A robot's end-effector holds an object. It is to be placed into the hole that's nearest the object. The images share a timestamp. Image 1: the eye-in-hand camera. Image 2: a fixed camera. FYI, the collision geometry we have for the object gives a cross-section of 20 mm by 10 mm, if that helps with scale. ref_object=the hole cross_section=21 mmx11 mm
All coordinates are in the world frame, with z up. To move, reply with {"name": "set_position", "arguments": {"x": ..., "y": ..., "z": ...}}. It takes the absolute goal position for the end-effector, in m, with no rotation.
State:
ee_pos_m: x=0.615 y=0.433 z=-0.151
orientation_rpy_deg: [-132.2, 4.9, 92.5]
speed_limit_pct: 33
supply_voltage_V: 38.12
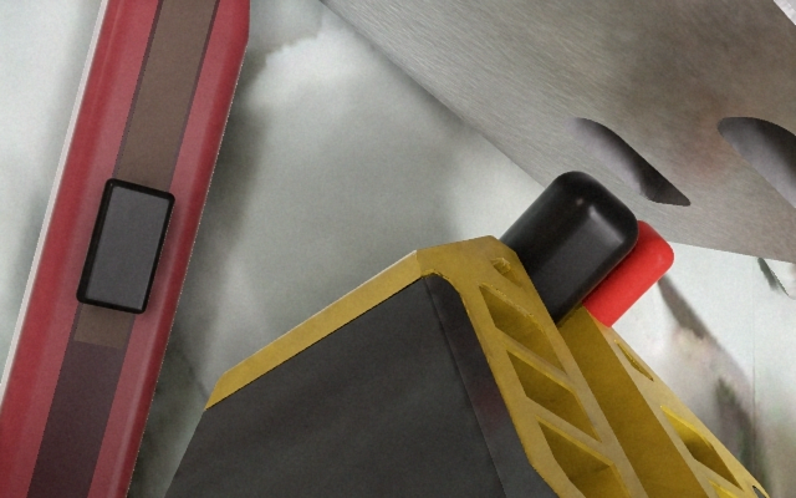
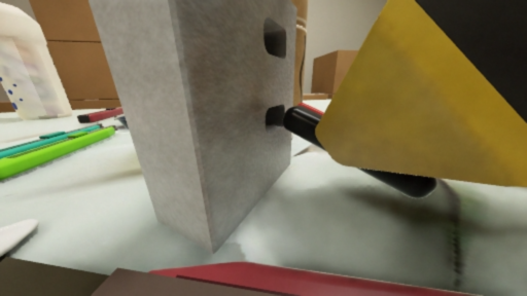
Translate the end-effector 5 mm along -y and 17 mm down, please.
{"name": "set_position", "arguments": {"x": 0.615, "y": 0.428, "z": -0.168}}
